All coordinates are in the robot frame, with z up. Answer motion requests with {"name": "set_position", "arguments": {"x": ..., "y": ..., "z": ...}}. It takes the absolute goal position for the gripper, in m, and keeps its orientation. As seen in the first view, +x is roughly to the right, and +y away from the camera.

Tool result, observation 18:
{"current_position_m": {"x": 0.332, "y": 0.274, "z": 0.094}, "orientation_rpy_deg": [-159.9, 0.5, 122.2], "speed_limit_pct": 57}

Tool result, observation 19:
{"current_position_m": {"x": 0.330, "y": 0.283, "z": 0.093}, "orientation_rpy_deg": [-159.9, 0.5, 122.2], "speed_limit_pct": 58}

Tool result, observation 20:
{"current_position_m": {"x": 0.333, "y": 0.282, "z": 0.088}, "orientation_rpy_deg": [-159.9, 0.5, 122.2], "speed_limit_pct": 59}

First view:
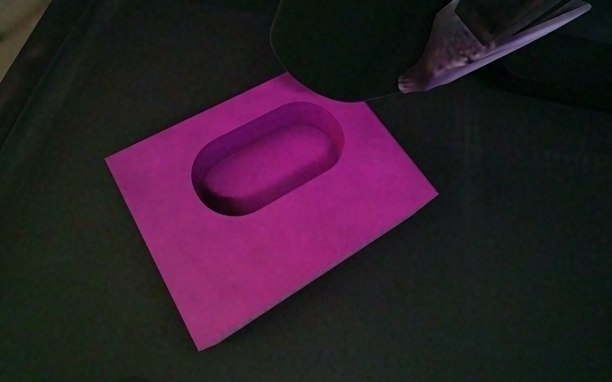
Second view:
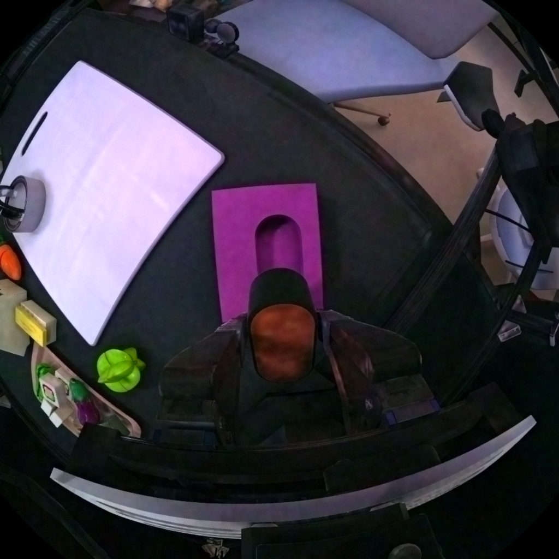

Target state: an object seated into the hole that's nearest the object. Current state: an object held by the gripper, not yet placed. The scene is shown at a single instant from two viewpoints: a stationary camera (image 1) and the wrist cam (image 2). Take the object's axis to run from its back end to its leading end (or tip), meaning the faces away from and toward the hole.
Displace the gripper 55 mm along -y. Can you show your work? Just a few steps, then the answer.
Now at {"x": 0.333, "y": 0.282, "z": 0.088}
Move by {"x": 0.000, "y": -0.055, "z": 0.000}
x: 0.333 + 0.000 = 0.333
y: 0.282 - 0.055 = 0.227
z: 0.088 + 0.000 = 0.088
=> {"name": "set_position", "arguments": {"x": 0.333, "y": 0.227, "z": 0.088}}

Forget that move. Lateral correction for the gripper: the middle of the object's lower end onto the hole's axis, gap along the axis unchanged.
{"name": "set_position", "arguments": {"x": 0.302, "y": 0.266, "z": 0.088}}

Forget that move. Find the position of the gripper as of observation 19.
{"x": 0.330, "y": 0.283, "z": 0.093}

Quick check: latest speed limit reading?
59%
